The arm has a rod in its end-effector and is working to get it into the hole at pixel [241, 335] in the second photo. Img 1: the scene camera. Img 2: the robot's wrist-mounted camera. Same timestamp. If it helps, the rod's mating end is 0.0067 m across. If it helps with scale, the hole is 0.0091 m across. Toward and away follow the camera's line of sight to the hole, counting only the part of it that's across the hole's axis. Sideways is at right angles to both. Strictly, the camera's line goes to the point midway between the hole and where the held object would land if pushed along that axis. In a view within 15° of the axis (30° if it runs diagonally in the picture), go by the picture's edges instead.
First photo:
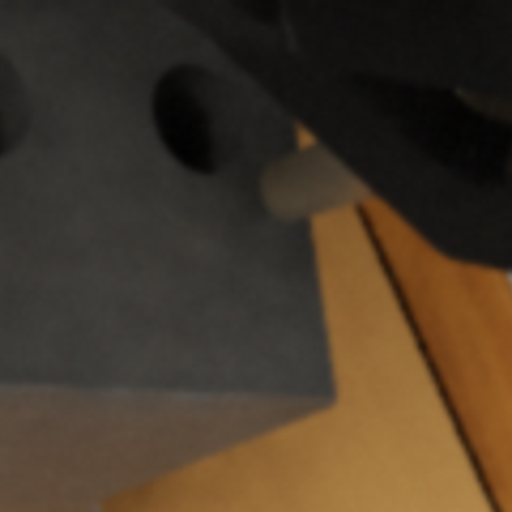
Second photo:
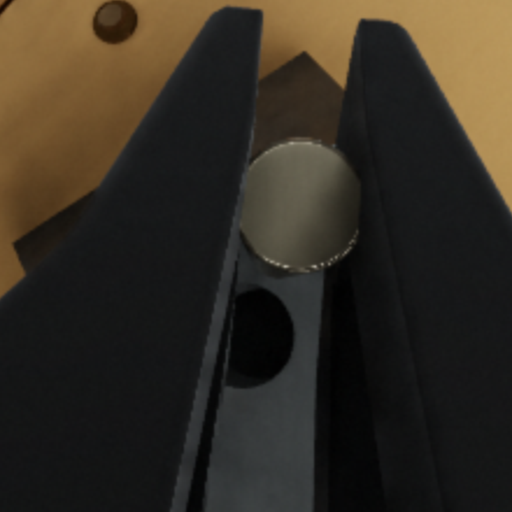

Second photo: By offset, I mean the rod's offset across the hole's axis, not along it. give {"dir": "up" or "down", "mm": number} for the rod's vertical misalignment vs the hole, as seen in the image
{"dir": "up", "mm": 7}
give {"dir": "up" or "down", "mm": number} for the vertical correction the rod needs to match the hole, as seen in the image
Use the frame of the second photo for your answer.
{"dir": "down", "mm": 7}
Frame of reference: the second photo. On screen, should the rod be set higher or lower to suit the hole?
lower
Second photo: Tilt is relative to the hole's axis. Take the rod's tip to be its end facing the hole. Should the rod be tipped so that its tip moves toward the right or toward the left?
Its tip should move toward the right.
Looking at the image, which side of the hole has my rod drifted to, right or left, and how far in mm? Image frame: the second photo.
Right, 3 mm
